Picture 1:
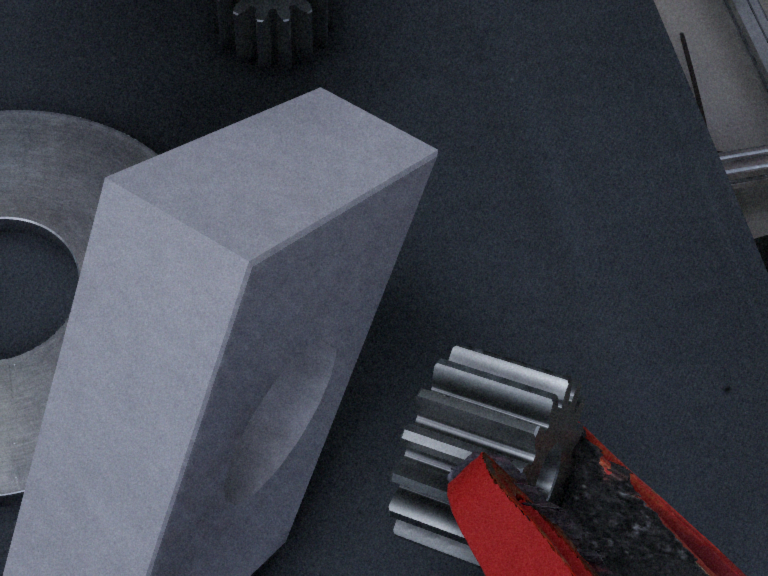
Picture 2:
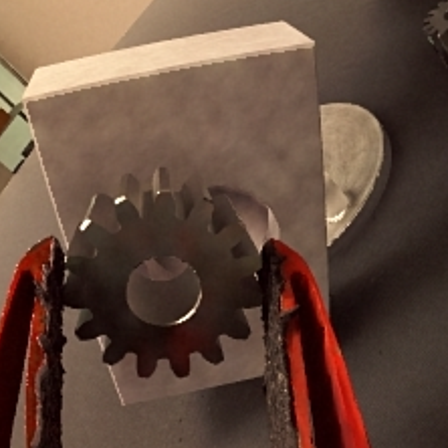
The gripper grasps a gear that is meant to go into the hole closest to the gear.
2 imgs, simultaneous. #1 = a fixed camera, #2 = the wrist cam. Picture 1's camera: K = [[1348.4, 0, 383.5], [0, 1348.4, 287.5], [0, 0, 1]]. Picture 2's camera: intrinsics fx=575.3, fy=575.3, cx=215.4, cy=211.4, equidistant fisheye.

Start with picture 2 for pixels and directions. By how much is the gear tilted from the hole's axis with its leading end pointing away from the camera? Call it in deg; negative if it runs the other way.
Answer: 15

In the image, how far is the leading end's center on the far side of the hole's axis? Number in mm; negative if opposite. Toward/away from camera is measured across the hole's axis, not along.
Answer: -28.2

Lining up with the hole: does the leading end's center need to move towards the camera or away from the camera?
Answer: away

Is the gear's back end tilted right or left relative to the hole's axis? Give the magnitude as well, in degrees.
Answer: 0°

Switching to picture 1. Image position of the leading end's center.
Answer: (434, 441)

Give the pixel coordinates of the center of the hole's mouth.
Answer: (282, 420)

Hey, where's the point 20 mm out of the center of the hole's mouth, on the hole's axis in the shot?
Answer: (353, 464)

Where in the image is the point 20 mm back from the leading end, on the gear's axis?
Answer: (524, 472)

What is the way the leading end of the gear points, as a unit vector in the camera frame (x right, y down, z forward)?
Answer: [-0.89, -0.27, 0.38]

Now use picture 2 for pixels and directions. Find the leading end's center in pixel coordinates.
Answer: (160, 252)

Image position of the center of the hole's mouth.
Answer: (212, 248)

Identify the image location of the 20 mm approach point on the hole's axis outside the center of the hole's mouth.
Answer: (223, 284)

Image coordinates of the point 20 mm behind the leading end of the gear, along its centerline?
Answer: (162, 282)

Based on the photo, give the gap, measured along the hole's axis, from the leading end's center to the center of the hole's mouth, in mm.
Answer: 38.2 mm

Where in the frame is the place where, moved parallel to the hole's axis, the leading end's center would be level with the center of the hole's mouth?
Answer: (150, 183)

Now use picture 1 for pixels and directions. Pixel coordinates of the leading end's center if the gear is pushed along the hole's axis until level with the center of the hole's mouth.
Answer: (282, 350)
